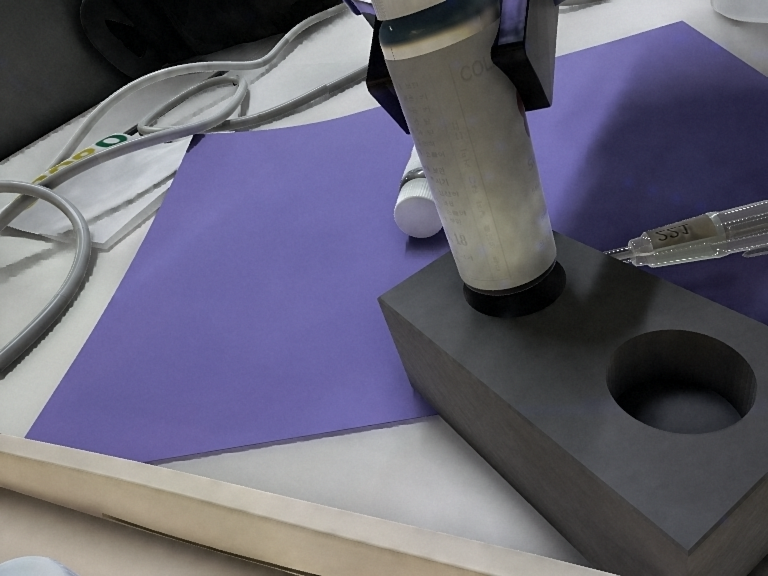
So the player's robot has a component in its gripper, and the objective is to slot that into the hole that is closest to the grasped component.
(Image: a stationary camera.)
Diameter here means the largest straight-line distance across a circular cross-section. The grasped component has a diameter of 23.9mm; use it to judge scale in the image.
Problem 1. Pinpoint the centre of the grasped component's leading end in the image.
(509, 268)
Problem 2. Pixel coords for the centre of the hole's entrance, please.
(513, 282)
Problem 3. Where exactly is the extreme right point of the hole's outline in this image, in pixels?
(565, 272)
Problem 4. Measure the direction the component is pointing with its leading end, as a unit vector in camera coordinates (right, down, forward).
[0.35, 0.77, 0.53]
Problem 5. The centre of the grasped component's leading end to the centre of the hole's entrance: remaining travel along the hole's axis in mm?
4.9 mm
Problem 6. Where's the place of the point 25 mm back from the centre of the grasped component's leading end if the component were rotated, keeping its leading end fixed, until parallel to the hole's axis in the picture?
(492, 182)
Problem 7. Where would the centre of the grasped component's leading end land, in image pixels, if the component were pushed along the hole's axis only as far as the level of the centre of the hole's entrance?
(511, 283)
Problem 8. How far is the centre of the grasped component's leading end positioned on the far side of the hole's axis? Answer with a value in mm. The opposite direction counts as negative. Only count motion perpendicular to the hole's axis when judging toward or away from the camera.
-0.4
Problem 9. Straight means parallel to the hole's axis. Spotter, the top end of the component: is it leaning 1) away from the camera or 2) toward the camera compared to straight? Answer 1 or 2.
1
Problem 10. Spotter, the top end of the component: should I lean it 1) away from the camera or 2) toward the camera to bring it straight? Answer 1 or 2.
2
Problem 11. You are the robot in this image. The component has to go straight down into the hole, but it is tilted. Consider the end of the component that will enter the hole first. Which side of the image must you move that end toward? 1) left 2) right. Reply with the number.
1
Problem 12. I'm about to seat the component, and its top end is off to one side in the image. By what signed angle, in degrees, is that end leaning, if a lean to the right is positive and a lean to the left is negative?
-4°
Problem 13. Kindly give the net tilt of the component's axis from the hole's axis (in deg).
6
